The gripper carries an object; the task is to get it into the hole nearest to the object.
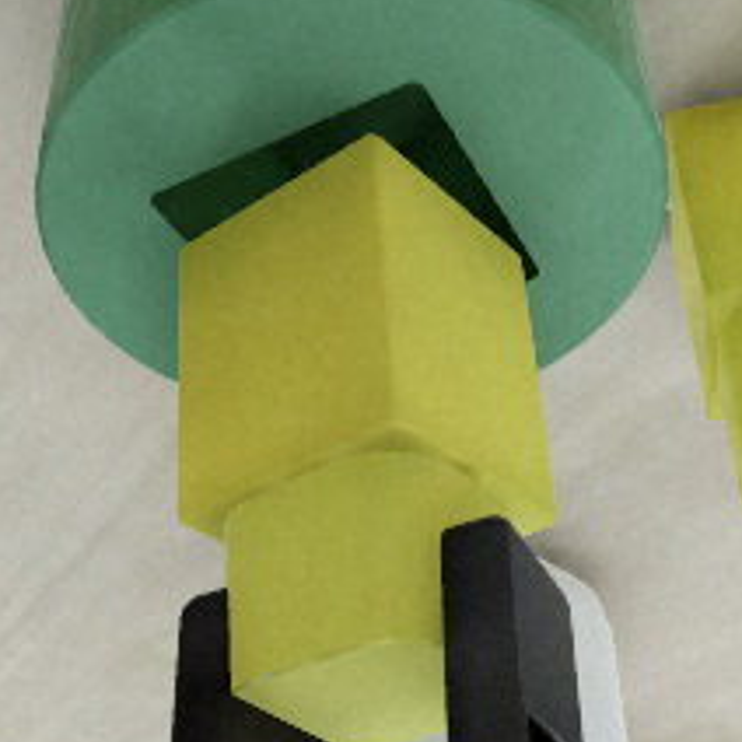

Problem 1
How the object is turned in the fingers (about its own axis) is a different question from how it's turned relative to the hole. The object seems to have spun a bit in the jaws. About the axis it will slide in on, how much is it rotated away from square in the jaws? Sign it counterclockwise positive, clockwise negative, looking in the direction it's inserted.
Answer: 11°

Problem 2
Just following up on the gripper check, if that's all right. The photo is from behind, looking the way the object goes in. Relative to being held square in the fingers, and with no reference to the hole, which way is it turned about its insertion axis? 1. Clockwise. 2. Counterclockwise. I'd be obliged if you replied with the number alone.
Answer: 2

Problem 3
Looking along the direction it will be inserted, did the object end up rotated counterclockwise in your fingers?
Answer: Yes

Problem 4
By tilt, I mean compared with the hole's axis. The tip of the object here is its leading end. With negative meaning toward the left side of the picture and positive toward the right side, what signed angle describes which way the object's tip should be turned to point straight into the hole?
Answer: +2°

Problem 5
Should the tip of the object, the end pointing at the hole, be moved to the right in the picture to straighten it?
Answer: Yes

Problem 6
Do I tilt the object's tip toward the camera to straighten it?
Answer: No.

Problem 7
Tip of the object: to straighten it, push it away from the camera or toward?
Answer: Away

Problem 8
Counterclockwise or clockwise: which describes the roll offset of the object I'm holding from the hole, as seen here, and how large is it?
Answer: Counterclockwise, 11°.

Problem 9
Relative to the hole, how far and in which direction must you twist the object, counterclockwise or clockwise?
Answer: Twist it 11° clockwise.

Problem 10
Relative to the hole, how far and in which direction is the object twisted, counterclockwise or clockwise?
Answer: It's twisted 11° counterclockwise.
